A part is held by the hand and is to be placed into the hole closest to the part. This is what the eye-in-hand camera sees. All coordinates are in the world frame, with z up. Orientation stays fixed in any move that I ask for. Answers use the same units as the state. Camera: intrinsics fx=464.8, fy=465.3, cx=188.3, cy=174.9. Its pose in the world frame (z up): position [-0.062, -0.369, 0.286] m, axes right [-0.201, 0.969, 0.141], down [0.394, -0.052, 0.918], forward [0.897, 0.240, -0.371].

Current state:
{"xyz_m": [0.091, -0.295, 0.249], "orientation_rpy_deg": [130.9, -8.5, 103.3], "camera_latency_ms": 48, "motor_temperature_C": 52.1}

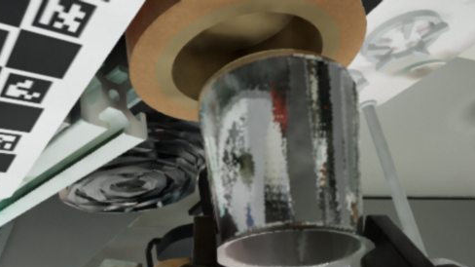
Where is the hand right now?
[0.091, -0.295, 0.249]
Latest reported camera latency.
48 ms
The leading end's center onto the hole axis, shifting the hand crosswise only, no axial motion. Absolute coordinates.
[0.095, -0.303, 0.249]
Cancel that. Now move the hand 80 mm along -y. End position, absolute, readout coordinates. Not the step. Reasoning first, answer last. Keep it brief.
Now at [0.091, -0.295, 0.249]
Move by [0.000, -0.080, 0.000]
x: 0.091 + 0.000 = 0.091
y: -0.295 - 0.080 = -0.375
z: 0.249 + 0.000 = 0.249
Final answer: [0.091, -0.375, 0.249]
